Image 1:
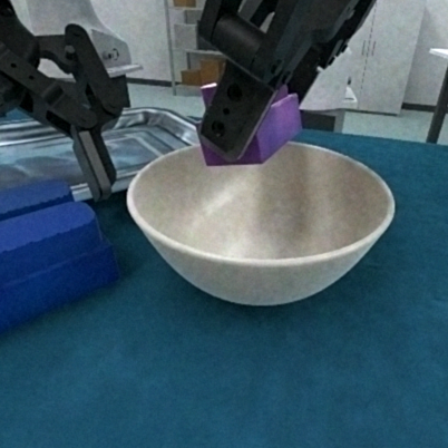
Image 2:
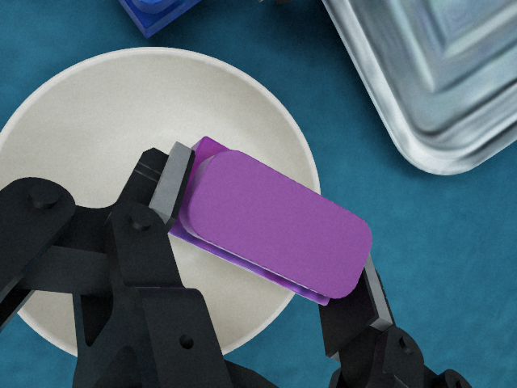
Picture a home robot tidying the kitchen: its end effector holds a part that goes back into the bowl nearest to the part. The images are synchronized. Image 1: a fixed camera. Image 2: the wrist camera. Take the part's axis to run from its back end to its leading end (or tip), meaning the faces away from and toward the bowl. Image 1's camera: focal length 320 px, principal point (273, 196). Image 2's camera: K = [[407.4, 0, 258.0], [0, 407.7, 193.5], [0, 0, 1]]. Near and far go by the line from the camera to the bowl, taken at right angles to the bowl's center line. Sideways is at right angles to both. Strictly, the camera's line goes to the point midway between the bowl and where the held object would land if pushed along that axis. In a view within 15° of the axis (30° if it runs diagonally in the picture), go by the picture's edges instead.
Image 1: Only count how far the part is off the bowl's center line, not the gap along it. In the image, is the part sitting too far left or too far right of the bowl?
Left
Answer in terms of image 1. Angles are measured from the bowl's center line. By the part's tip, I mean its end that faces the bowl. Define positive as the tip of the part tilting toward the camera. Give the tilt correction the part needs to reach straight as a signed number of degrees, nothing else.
-6
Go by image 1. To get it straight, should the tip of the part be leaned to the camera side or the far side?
Lean it 6° to the far side.
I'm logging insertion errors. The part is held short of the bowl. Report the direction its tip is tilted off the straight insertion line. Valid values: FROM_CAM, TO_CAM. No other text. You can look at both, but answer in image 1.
TO_CAM
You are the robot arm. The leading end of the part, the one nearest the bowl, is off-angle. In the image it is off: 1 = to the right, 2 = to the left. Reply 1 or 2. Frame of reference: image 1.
1
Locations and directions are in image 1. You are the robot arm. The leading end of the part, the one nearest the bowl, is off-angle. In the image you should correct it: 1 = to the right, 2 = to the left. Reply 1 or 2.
2
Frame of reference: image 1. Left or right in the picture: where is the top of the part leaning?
Left
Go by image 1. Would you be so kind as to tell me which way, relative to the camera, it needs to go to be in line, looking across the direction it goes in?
Toward the camera
